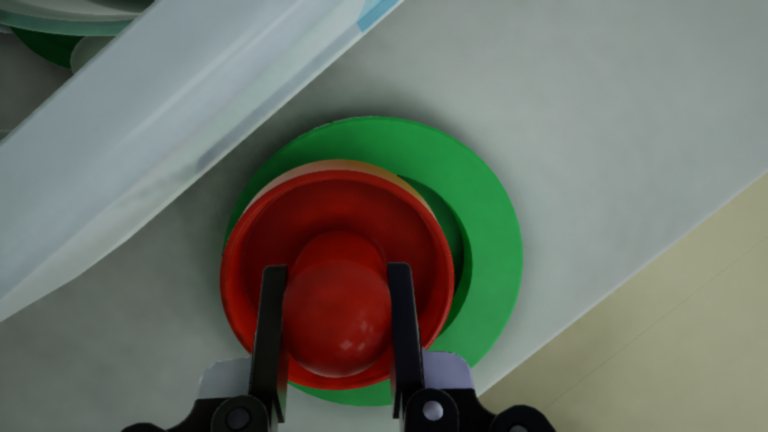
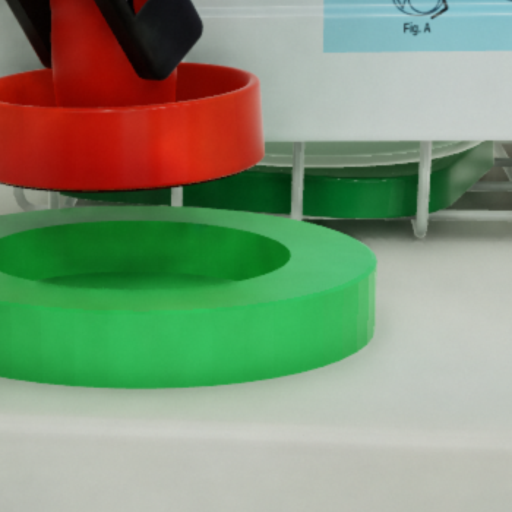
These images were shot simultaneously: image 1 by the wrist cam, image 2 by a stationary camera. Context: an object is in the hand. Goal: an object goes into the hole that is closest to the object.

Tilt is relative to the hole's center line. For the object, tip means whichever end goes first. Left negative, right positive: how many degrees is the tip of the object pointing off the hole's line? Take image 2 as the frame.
2.1°

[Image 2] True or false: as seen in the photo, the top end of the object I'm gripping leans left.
True

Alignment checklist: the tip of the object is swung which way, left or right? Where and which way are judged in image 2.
right

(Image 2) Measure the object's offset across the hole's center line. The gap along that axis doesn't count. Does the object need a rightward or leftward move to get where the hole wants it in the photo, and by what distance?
Rightward, 4.3 mm

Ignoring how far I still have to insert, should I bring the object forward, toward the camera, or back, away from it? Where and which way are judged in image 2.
I should bring it forward.

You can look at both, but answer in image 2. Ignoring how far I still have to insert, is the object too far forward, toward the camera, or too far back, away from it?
It's too far back.

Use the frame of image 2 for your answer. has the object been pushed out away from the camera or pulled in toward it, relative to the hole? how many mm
pushed out away from the camera, 16.2 mm
